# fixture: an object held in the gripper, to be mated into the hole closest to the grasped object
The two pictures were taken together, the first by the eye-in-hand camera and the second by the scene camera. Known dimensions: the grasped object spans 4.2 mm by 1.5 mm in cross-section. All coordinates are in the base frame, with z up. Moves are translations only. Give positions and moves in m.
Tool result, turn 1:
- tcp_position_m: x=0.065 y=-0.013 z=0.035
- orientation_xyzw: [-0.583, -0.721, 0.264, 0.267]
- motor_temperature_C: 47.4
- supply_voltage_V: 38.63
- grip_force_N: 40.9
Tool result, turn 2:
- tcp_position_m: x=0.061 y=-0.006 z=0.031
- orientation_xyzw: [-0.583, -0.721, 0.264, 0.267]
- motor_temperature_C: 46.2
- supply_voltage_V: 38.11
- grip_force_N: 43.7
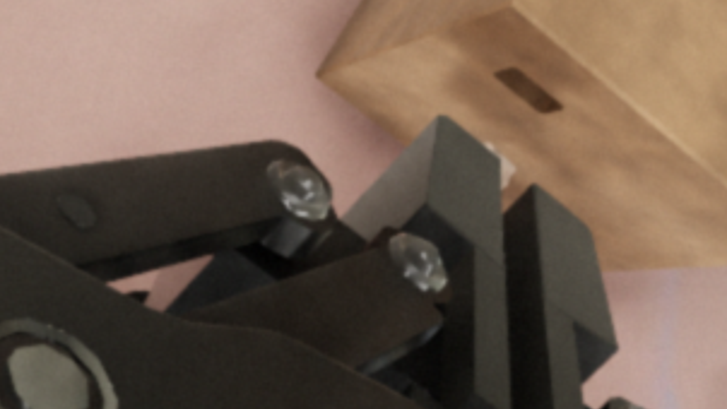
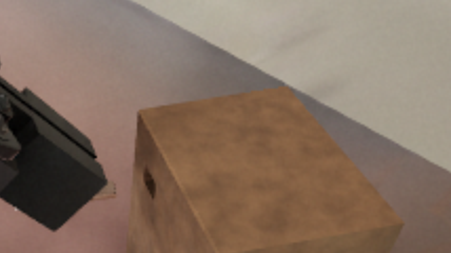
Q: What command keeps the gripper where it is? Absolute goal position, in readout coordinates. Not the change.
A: x=0.061 y=-0.006 z=0.031
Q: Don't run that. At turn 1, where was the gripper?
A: x=0.065 y=-0.013 z=0.035
